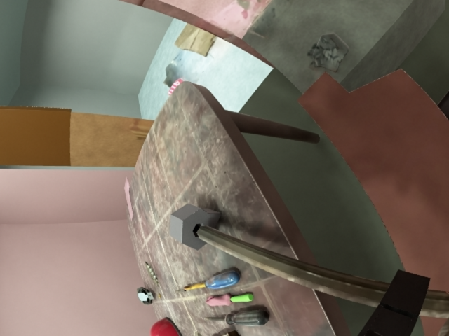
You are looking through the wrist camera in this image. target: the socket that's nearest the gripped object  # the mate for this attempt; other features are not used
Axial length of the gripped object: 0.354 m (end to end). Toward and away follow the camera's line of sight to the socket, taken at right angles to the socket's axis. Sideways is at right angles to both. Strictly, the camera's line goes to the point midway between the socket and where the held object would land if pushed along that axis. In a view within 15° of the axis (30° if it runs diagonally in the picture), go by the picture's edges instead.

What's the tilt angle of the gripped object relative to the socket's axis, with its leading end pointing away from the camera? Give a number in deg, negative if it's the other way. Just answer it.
-0.8
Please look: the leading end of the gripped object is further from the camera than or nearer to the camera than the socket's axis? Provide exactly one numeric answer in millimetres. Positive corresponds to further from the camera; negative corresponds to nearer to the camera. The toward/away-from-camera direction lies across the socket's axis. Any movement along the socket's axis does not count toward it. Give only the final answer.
-1.7
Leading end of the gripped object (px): (202, 231)
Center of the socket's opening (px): (199, 230)
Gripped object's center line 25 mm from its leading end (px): (213, 236)
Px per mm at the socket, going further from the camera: 0.5
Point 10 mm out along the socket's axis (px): (203, 232)
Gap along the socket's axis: 10.4 mm
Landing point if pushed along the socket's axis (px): (198, 229)
